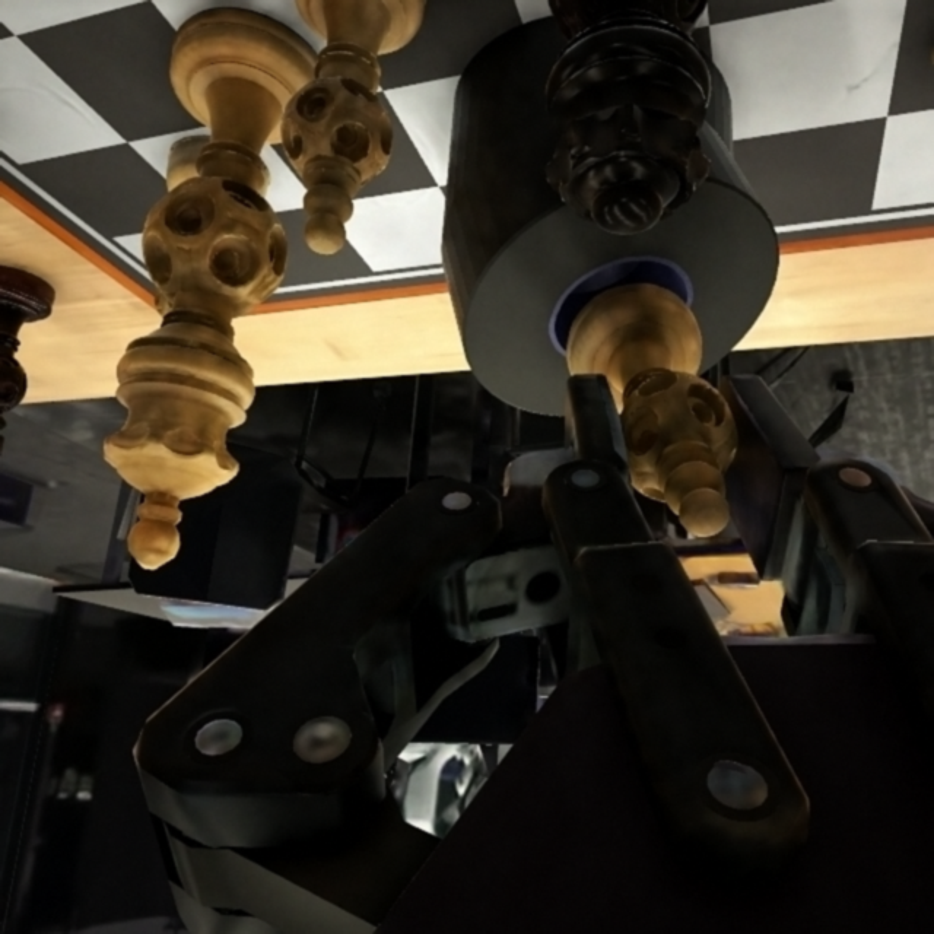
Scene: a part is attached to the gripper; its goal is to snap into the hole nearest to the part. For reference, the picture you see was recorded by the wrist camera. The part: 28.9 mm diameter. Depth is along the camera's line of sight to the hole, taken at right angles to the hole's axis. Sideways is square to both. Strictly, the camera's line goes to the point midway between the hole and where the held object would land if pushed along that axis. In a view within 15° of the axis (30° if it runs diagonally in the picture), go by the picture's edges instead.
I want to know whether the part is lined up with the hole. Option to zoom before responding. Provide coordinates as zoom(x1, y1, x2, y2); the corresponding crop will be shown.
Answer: zoom(330, 250, 890, 810)
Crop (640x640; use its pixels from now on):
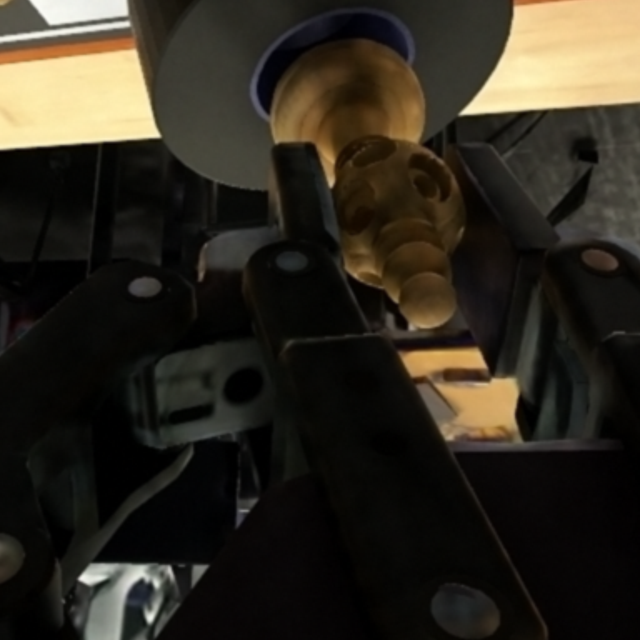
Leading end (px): (343, 108)
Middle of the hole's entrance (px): (332, 73)
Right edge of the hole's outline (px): (407, 41)
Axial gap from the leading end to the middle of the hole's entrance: 0.0089 m
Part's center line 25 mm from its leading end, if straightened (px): (384, 208)
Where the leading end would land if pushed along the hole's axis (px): (330, 76)
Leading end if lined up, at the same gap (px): (345, 106)
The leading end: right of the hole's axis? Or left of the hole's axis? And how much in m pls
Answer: 0.0005 m left
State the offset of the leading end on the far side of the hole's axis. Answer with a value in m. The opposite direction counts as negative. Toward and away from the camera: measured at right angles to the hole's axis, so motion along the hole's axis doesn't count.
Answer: 0.0004
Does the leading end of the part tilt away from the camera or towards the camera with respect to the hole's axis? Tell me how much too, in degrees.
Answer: 26° away
